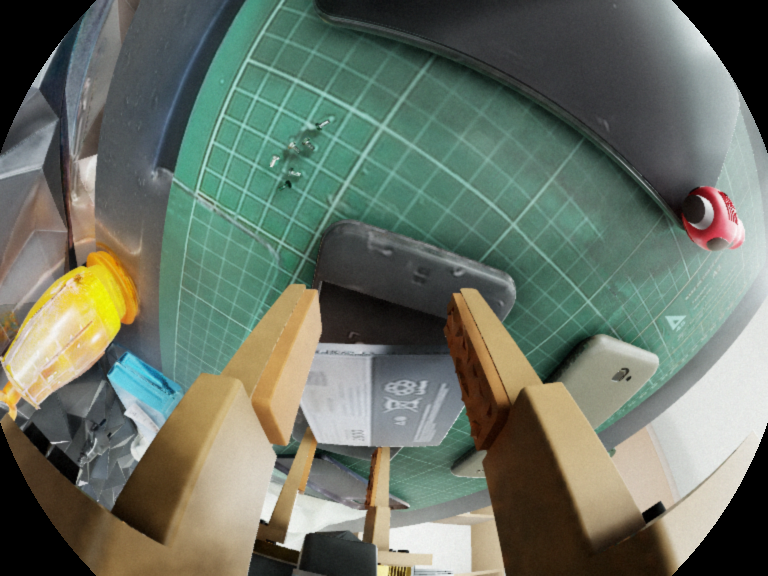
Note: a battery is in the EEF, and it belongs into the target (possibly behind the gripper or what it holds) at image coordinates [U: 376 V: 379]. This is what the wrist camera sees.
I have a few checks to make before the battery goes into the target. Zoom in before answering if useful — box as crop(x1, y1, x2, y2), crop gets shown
crop(130, 130, 560, 560)
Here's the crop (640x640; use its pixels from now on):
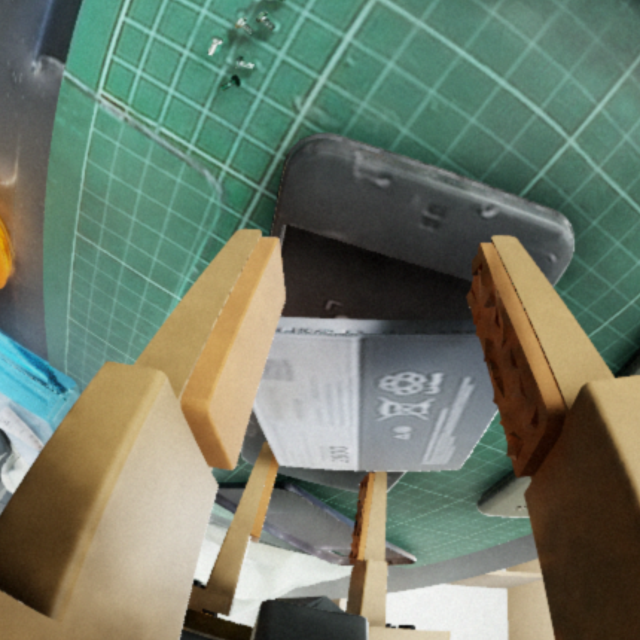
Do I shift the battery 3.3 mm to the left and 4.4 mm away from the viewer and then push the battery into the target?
No. Swing the battery's rear end 5.6° to the left and 7.0° toward the viewer, pivoting on its leading end. Turn it 14.2° clockwise, as seen from its rear end. Then make that move, and push it straight in.
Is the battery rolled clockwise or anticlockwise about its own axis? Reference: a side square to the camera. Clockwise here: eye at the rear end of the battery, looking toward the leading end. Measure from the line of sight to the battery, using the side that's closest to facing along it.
clockwise
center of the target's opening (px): (367, 371)
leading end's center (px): (374, 411)
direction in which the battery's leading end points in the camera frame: [0.01, -0.64, 0.77]
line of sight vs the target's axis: 51.4°
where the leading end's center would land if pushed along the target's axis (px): (380, 363)
